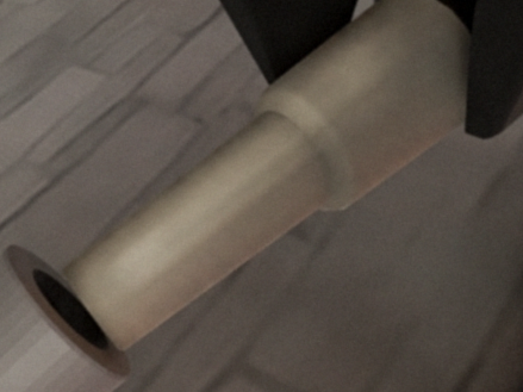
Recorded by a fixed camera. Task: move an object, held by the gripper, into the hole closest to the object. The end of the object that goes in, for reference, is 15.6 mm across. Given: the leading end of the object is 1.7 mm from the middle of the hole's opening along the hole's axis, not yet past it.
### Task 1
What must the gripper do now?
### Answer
Tilt the object's back end 6 degrees up in the image and 9 degrees towards the camera, pivoting on its leading end. Shift the object 2 mm up in the image and 1 mm towards the camera. Then guide it straight in.
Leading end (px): [90, 311]
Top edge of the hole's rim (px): [34, 269]
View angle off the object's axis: 88 degrees
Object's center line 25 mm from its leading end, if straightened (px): [221, 189]
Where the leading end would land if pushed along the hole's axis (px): [82, 319]
